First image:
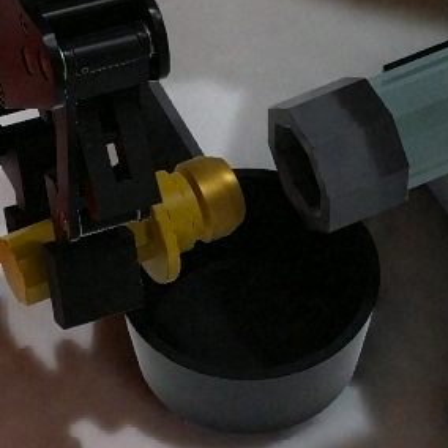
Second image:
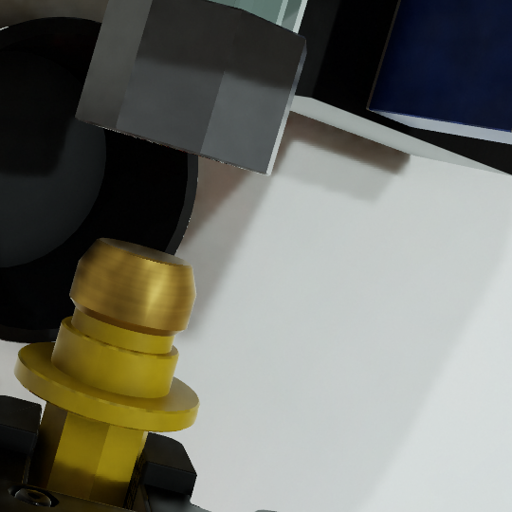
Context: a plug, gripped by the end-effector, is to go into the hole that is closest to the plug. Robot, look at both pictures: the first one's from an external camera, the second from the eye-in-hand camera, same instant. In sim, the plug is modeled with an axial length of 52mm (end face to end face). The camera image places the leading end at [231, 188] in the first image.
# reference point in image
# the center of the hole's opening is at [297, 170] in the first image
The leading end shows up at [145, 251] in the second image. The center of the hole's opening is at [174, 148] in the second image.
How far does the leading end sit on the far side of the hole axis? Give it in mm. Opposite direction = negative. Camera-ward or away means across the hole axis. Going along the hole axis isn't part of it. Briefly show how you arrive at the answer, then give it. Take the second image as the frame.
The second image: leading end at [145, 251], hole at [174, 148]
The first image: leading end at [231, 188], hole at [297, 170]
Let g be the gap along the axis, d the offset away from the second image's camera, and s the offset to the right in the second image
s ≈ 0.2 mm
In the second image it looks 15.9 mm out along the axis: 1.0 g = 15.9
In the first image it looks -1.6 mm across the axis (down is positive): 0.94 d + 0.34 s = -1.6
Solving: g = 15.9 mm, d = -1.8 mm
So: -1.8
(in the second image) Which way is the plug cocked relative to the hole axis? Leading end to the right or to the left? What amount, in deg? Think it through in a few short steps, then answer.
Leading end at [145, 251]
30 mm back along its center line: [90, 444]
If it were straight, that would be at [88, 442]
The difference has a component of 2.1 px to the right
At about 6.7 px/mm, that's 2.1 / 6.7 = 0.3 mm
Its rear end leans asin(0.3 / 30) = 1° that way, so its leading end points to the left
So: left, 1 deg
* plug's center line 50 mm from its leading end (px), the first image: [20, 269]
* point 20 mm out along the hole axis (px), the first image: [216, 203]
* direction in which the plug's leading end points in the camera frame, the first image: [0.87, -0.35, 0.34]
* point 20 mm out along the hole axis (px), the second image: [136, 275]
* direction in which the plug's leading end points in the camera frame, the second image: [0.27, -0.96, -0.01]
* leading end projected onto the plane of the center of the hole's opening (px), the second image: [175, 148]
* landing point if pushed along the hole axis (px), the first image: [295, 163]
